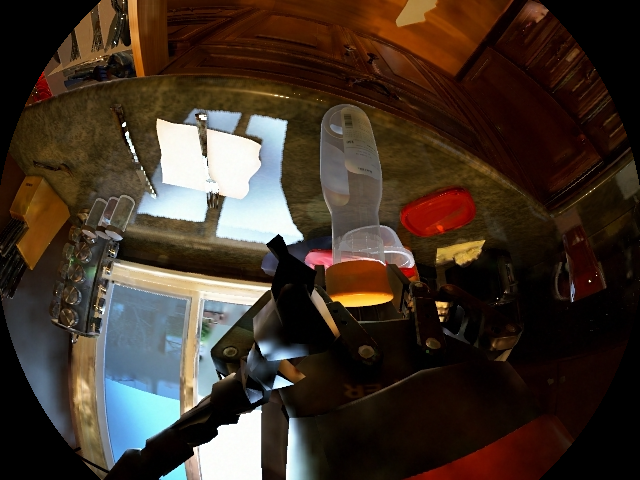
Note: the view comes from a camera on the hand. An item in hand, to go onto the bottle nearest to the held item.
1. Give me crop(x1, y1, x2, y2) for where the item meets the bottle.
crop(270, 220, 400, 350)
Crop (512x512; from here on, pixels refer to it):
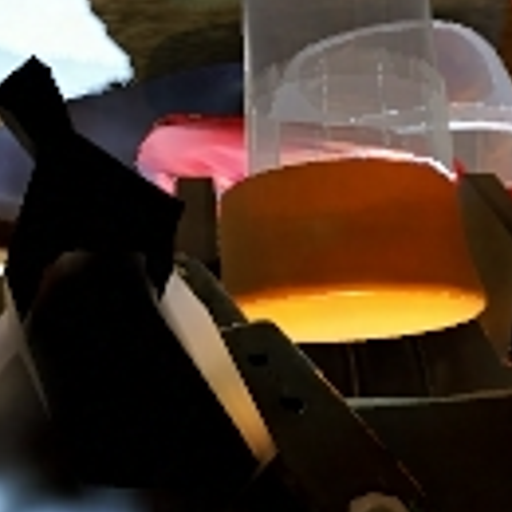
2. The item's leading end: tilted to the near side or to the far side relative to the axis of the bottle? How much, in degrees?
0.2 degrees to the near side
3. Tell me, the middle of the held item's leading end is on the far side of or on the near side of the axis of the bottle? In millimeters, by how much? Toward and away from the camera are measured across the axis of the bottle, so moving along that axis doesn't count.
Hard to tell from this view: somewhere between 6.0 mm to the near side and 5.0 mm to the far side. A closer look or another angle would help.
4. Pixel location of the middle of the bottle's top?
(351, 188)
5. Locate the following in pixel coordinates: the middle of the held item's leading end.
(337, 198)
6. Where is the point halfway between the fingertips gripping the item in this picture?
(332, 215)
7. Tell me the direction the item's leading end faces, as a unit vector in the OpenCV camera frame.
[0.00, -0.90, 0.43]
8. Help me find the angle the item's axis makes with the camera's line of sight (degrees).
72.6
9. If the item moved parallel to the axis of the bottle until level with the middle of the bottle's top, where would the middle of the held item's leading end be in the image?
(337, 184)
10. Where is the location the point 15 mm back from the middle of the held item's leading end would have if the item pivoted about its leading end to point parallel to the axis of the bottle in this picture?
(341, 275)
